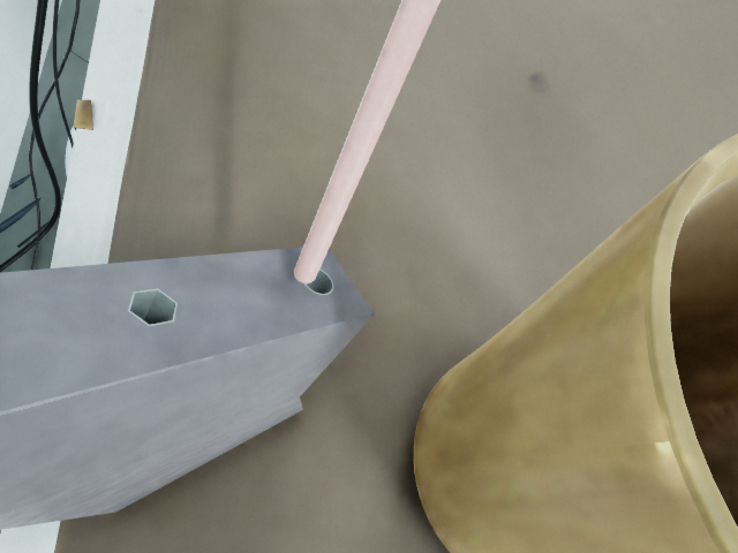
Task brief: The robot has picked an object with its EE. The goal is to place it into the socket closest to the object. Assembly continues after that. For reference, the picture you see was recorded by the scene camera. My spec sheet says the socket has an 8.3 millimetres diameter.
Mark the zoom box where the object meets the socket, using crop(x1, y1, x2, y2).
crop(230, 200, 410, 380)
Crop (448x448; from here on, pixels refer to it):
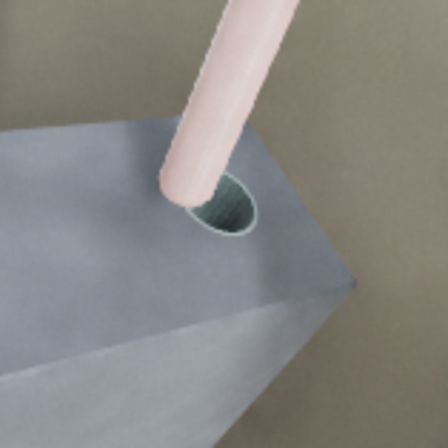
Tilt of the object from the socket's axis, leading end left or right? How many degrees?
Right, 10°
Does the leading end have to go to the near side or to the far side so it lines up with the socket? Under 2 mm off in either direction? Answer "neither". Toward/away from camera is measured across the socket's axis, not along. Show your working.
Leading end at (181, 195), socket at (217, 199)
Gap along the axis ≈ 3.8 mm
Pushed straight in, it lands at (163, 221)
Its miss has a component of 49.5 px to the near side
Scale that way ≈ 6.59 px/mm
Offset = 49.5 / 6.59 = 7.5 mm
Final answer: Far side
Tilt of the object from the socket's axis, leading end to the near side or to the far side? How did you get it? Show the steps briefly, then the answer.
If it were straight, the object would be seen about 51° from end-on
It's seen about 55° from end-on
Its rear end leans 55 - 51 = 4° to the far side, so its leading end points to the near side
Final answer: Near side
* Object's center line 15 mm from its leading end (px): (236, 63)
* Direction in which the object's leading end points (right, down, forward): [-0.39, 0.76, 0.52]
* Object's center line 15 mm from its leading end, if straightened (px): (259, 84)
